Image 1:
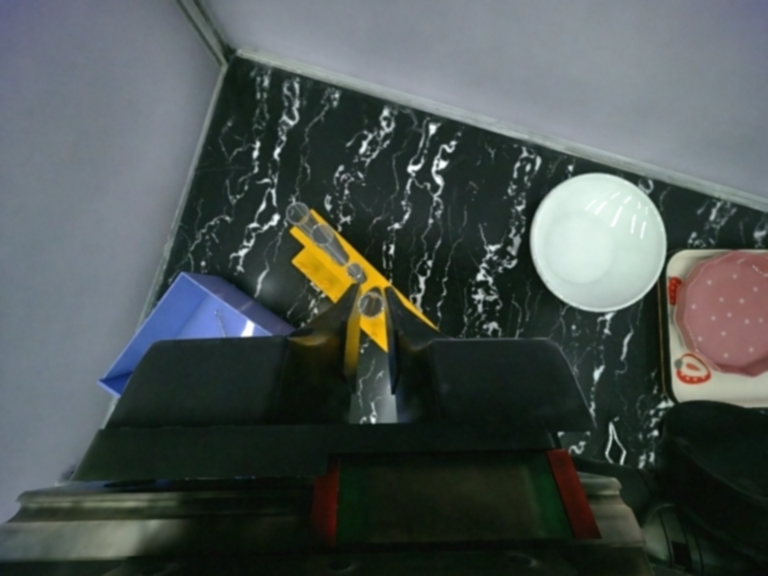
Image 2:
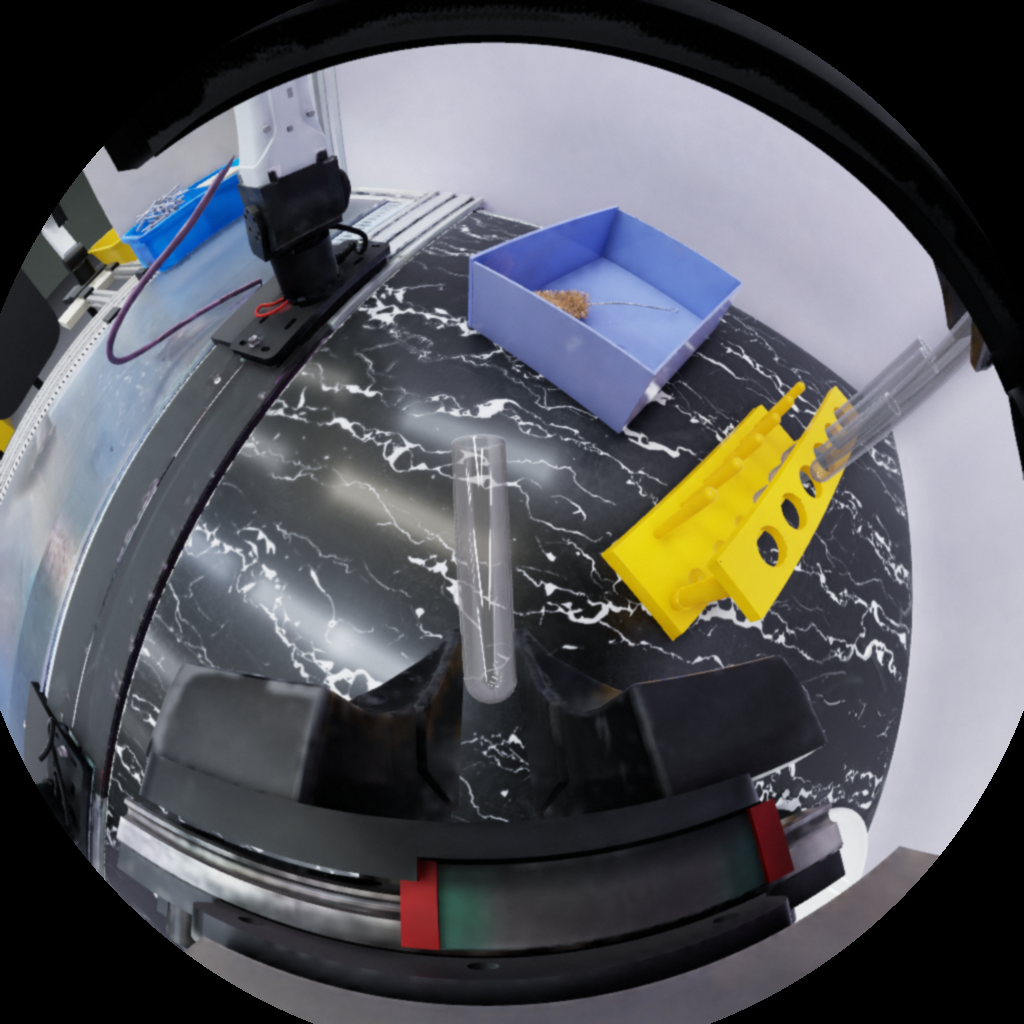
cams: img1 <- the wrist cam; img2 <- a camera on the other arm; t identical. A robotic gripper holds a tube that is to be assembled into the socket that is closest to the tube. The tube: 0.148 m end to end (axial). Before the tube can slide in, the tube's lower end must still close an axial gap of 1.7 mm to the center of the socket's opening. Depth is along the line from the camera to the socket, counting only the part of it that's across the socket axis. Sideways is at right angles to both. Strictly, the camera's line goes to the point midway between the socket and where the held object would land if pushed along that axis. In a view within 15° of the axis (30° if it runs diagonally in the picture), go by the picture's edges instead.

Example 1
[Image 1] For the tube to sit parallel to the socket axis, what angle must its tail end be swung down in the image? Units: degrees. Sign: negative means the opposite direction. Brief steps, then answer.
Leading end at (375,292)
50 mm back along its center line: (374,295)
If it were straight, that would be at (375,292)
The difference has a component of 3.0 px down in the image
At about 1.01 px/mm, that's 3.0 / 1.01 = 3.0 mm
Its tail end leans asin(3.0 / 50) = 3° that way, so its leading end points up in the image
Answer: -3

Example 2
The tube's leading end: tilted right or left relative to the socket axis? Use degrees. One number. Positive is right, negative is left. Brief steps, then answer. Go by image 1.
Leading end at (375,292)
50 mm back along its center line: (374,295)
If it were straight, that would be at (375,292)
The difference has a component of 0.7 px left
At about 1.01 px/mm, that's 0.7 / 1.01 = 0.7 mm
Its tail end leans asin(0.7 / 50) = 1° that way, so its leading end points right
Answer: 1

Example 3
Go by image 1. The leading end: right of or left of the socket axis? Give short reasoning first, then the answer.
Leading end at (375,292), socket at (378,293)
Gap along the axis ≈ 1.7 mm
Pushed straight in, it lands at (375,292)
Its miss has a component of 2.8 px left
Scale that way ≈ 0.82 px/mm
Offset = 2.8 / 0.82 = 3.4 mm
Answer: left

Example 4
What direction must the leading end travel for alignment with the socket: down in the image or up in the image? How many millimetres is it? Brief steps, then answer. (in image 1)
Leading end at (375,292), socket at (378,293)
Gap along the axis ≈ 1.7 mm
Pushed straight in, it lands at (375,292)
Its miss has a component of 1.1 px up in the image
Scale that way ≈ 0.82 px/mm
Offset = 1.1 / 0.82 = 1.3 mm
Answer: down, 1.3 mm

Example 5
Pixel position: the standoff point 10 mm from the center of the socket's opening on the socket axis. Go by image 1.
(378,293)

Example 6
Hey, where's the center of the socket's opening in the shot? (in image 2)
(811,481)

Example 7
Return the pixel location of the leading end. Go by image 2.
(813,475)

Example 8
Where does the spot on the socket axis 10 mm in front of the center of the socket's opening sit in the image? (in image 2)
(822,474)

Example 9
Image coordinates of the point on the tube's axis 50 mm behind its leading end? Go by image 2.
(866,433)

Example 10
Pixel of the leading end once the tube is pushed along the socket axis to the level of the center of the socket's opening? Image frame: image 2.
(811,476)
